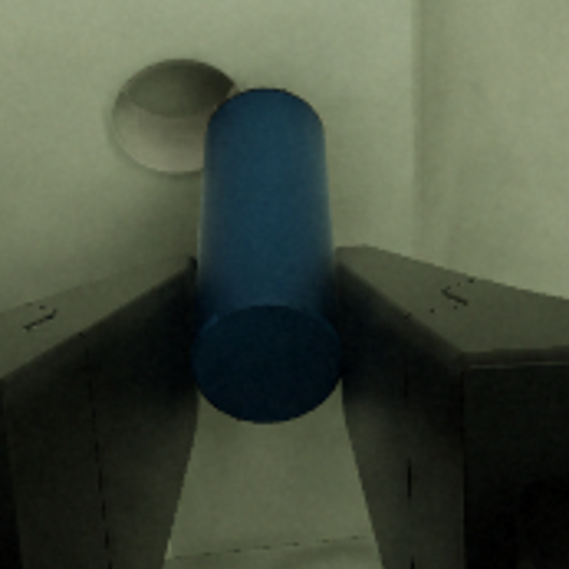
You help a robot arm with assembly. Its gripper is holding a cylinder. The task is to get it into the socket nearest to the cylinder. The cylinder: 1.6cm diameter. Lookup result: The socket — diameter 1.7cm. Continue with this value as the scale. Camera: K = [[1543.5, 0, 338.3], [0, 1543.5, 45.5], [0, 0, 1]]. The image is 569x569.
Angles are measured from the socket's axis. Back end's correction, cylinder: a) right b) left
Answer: a

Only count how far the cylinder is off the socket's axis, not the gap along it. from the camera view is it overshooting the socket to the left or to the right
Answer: to the right

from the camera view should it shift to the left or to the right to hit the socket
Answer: to the left

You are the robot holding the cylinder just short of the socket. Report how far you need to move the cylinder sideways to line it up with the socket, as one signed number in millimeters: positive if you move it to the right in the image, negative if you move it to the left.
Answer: -11 mm

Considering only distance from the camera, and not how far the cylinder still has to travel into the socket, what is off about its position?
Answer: It is too far from the camera

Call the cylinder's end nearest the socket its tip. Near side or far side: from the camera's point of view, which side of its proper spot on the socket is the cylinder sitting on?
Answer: Far side

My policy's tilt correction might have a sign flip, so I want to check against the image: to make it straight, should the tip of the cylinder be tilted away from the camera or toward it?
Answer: The tip should be tilted toward the camera.
